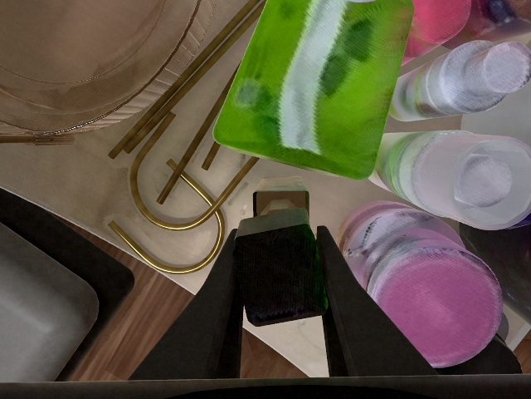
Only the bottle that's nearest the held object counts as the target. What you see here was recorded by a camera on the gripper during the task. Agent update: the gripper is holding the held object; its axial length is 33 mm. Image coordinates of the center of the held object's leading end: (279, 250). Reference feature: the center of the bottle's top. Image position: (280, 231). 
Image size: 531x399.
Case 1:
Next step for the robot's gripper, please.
It's lined up and straight, so slide it straight on.
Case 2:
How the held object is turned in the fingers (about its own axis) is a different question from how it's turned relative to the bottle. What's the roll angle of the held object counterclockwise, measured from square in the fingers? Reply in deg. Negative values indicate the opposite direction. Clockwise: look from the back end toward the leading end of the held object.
9
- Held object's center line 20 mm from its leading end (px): (280, 266)
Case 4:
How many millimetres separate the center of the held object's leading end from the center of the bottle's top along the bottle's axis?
Can't tell exactly when looking along the axis: about 21 to 41 mm. A look from the side would settle it.
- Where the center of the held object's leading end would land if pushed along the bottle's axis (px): (280, 230)
